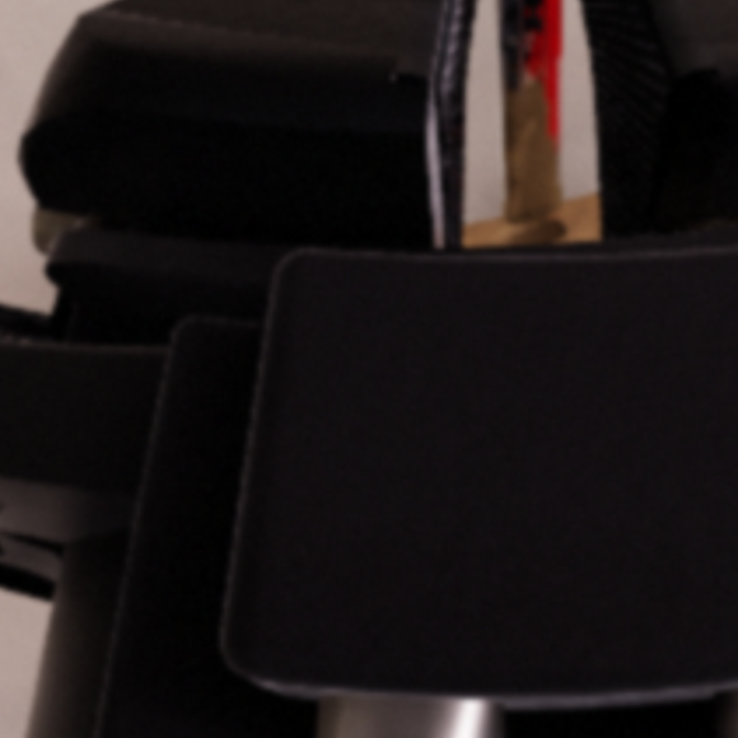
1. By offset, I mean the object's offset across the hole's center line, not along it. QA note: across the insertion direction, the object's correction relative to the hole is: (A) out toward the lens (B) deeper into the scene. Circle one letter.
A
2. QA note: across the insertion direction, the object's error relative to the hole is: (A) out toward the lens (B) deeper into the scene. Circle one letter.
B
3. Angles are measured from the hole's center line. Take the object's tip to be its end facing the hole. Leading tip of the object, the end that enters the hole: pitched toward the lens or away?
Away
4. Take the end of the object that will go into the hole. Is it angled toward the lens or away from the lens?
Away from the lens
